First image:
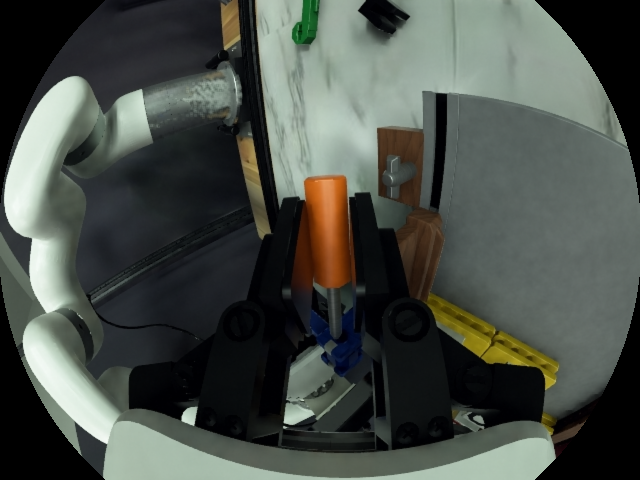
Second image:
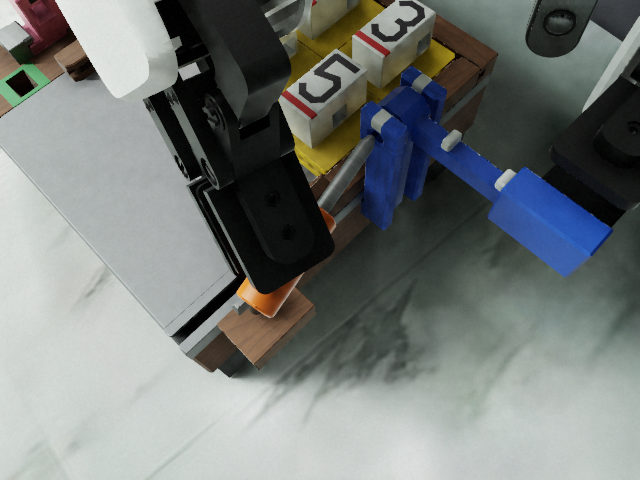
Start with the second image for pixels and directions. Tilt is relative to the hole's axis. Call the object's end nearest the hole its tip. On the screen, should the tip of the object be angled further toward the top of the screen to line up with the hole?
No
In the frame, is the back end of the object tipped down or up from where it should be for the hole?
down
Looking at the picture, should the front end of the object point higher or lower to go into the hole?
lower
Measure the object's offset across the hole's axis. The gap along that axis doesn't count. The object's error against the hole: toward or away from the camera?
Toward
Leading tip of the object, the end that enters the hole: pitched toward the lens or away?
Toward the lens
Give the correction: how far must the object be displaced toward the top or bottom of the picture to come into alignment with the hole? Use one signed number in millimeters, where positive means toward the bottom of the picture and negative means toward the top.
+1.0 mm
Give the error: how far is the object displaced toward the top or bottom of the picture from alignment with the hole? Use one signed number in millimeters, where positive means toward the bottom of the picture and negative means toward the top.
-1.0 mm
